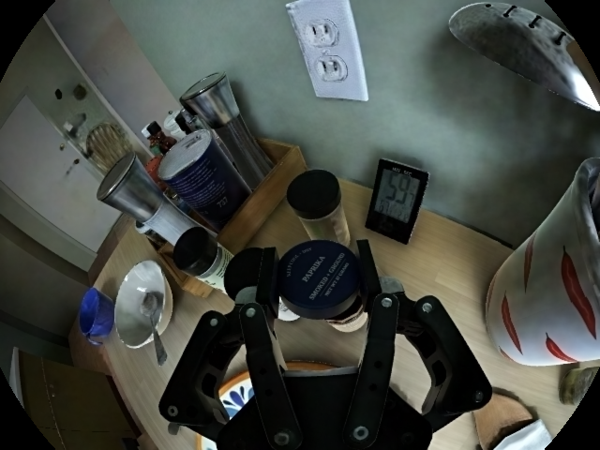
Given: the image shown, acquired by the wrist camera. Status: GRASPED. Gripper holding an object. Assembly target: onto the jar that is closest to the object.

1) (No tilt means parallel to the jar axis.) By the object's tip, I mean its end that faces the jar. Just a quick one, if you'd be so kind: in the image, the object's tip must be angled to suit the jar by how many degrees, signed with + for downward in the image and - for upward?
-16°
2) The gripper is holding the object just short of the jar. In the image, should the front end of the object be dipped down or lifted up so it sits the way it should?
up
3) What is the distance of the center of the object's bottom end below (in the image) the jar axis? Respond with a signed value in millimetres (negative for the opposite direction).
0.8
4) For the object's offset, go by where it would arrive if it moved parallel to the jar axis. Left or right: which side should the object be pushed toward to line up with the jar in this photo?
right
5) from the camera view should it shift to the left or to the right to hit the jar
to the right
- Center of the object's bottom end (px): (318, 282)
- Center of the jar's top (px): (336, 290)
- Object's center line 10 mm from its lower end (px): (317, 273)
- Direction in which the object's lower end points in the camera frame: [0.12, 0.74, 0.66]
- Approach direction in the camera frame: [0.29, 0.51, 0.81]
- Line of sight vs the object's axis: 33°
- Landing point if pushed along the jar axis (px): (326, 292)
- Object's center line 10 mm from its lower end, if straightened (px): (314, 277)
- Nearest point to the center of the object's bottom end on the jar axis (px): (329, 280)
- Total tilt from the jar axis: 19°
